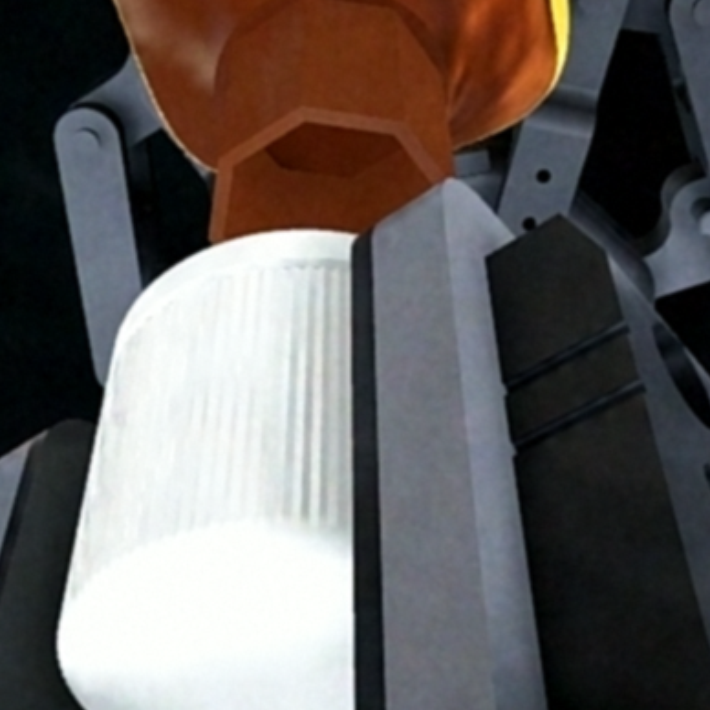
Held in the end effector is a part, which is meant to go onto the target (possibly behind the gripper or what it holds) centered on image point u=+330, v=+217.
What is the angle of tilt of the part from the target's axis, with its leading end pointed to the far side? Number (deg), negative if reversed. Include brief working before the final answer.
If it were straight, the part would be seen about 43° from end-on
It's seen about 45° from end-on
Its rear end leans 45 - 43 = 2° to the far side, so its leading end points to the near side
=> -2
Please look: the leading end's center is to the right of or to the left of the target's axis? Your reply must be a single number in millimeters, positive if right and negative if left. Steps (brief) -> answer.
Leading end at [308, 383], target at [330, 217]
Gap along the axis ≈ 25.3 mm
Pushed straight on, it lands at [313, 191]
Its miss has a component of 16.9 px left
Scale that way ≈ 10.97 px/mm
Offset = 16.9 / 10.97 = 1.5 mm
=> -1.5
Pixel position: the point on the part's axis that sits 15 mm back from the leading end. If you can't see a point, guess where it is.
[303, 545]
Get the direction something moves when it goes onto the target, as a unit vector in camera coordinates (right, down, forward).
[0.02, -0.68, 0.73]
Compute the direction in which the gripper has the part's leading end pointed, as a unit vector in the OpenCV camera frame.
[0.03, -0.70, 0.71]
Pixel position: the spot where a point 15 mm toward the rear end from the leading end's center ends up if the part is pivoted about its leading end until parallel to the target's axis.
[304, 541]
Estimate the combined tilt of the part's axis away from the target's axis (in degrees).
2
